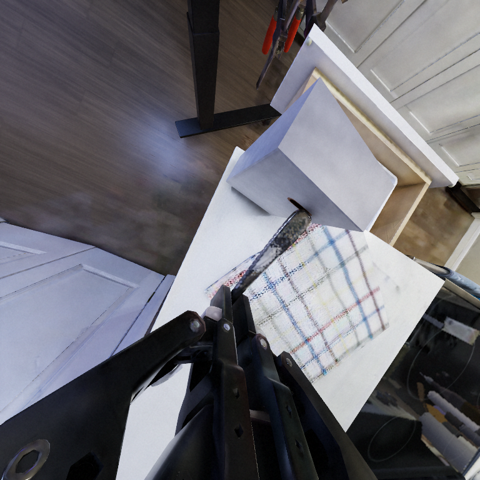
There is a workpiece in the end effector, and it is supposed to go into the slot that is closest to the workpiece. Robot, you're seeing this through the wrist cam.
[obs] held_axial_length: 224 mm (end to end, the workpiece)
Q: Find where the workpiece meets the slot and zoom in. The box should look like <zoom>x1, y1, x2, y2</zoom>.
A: <zoom>260, 180, 380, 300</zoom>
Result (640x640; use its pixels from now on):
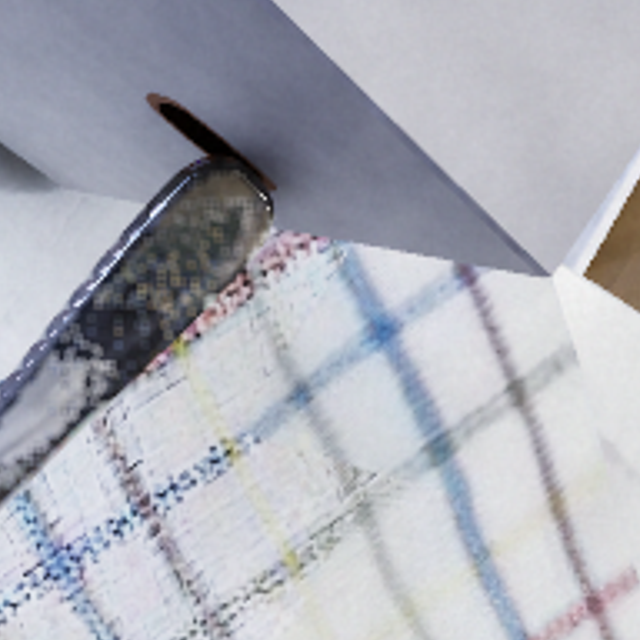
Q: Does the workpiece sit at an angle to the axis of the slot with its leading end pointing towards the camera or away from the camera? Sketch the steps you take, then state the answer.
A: If it were straight, the workpiece would be seen about 73° from end-on
It's seen about 77° from end-on
Its tail end leans 77 - 73 = 4° away from the camera, so its leading end points towards the camera
So: Towards
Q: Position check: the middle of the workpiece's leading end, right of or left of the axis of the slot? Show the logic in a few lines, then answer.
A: Leading end at [254, 174], slot at [211, 144]
Gap along the axis ≈ 0.9 mm
Pushed straight in, it lands at [257, 168]
Its miss has a component of 52.7 px right
Scale that way ≈ 7.26 px/mm
Offset = 52.7 / 7.26 = 7.3 mm
So: Right
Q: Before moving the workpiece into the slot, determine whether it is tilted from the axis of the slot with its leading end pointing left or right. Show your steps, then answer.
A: Leading end at [254, 174]
30 mm back along its center line: [110, 333]
If it were straight, that would be at [140, 353]
The difference has a component of 35.3 px left
At about 7.06 px/mm, that's 35.3 / 7.06 = 5.0 mm
Its tail end leans asin(5.0 / 30) = 10° that way, so its leading end points right
So: Right
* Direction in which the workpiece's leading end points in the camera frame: [0.63, -0.76, -0.18]
